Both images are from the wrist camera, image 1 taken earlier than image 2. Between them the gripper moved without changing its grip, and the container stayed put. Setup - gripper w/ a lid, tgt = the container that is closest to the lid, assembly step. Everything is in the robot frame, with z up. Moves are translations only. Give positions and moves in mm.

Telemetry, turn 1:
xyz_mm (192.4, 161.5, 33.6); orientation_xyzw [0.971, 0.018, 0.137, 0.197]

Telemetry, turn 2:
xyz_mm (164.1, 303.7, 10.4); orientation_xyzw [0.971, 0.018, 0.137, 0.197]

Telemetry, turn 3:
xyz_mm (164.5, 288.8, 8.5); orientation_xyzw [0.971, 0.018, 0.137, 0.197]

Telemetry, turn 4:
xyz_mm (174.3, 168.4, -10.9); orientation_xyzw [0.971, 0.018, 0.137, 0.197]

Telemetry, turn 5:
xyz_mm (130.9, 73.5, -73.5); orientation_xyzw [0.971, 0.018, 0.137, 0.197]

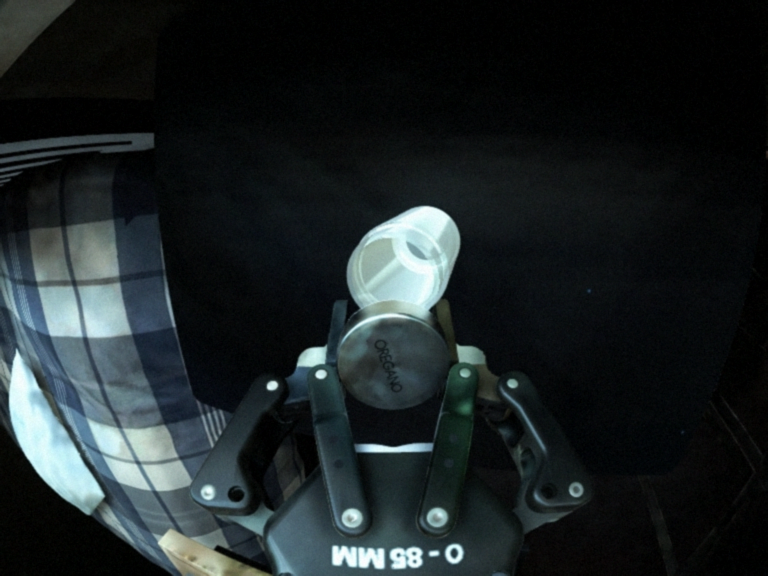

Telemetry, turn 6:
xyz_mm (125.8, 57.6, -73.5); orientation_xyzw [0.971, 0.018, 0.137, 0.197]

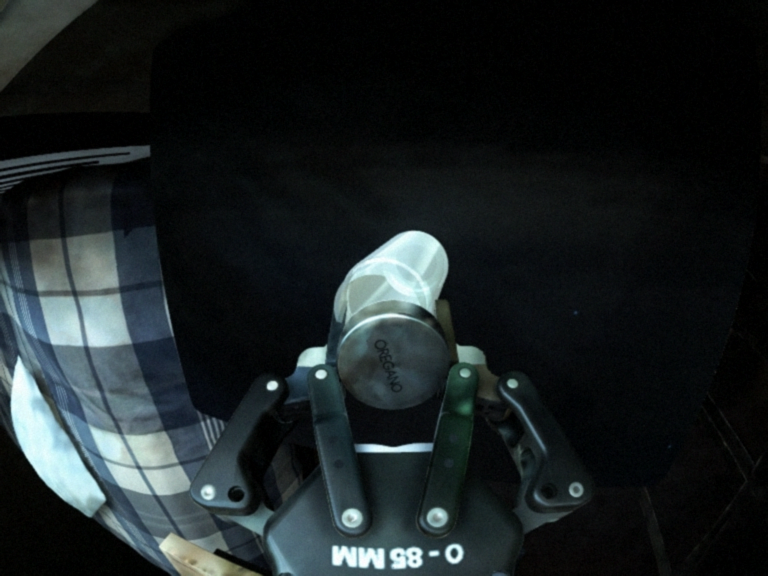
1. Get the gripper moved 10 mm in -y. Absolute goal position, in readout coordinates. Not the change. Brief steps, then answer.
Now at (125.8, 57.6, -73.5)
Move by (0.0, -10.0, 0.0)
x: 125.8 + 0.0 = 125.8
y: 57.6 - 10.0 = 47.6
z: -73.5 + 0.0 = -73.5
Answer: (125.8, 47.6, -73.5)
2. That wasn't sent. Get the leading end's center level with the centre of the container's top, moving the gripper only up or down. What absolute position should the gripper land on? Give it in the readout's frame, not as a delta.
(125.8, 57.6, -79.6)
